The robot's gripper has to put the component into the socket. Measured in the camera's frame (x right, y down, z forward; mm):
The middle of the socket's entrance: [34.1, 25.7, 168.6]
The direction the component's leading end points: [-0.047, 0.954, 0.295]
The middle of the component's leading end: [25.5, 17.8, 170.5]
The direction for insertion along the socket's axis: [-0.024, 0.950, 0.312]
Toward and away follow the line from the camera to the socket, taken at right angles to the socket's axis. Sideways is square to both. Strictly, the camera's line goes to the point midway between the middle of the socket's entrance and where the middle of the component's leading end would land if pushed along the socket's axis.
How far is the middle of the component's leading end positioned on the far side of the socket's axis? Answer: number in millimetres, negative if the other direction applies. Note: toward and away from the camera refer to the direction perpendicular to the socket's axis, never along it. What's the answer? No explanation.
2.4
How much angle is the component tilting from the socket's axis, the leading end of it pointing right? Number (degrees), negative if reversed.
-1.1
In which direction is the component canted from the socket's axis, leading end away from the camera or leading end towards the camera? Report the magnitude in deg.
Towards, 1.2°
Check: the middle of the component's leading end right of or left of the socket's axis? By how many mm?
Left, 9.5 mm
